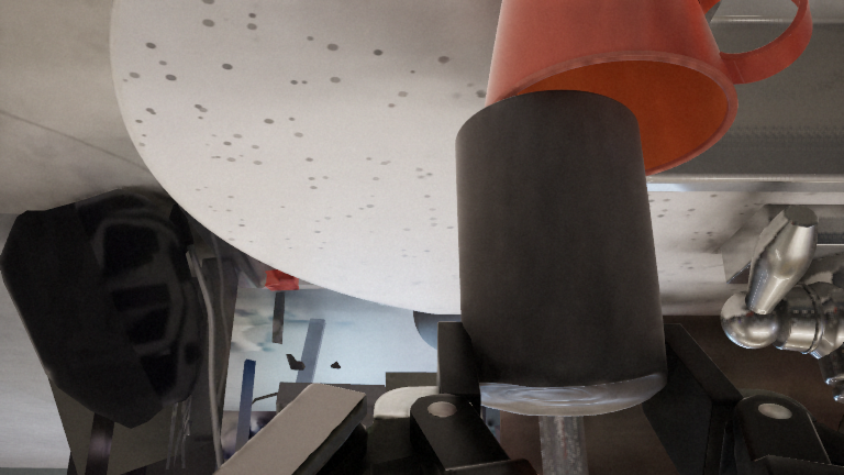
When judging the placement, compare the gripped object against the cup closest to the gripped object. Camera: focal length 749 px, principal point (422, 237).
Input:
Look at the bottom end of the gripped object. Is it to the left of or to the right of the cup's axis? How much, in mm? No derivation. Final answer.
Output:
Left, 14.1 mm
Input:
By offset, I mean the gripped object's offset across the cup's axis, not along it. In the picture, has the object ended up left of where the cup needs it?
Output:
Yes
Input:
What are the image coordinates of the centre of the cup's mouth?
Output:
(605, 130)
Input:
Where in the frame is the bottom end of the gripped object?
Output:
(545, 138)
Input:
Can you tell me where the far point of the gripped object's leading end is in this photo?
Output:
(551, 177)
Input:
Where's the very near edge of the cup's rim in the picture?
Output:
(604, 63)
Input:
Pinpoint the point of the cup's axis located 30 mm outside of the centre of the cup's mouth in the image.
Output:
(618, 248)
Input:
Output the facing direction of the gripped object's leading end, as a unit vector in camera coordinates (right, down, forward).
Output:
[-0.01, -0.93, 0.38]
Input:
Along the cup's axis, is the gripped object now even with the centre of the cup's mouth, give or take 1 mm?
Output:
Yes
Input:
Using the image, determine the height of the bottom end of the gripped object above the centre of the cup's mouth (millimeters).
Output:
0.5 mm
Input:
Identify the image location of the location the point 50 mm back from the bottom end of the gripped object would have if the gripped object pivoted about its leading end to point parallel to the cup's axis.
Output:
(560, 343)
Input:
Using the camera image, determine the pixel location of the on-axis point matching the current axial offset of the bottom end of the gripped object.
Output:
(605, 131)
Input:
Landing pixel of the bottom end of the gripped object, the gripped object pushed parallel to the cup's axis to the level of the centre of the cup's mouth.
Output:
(545, 136)
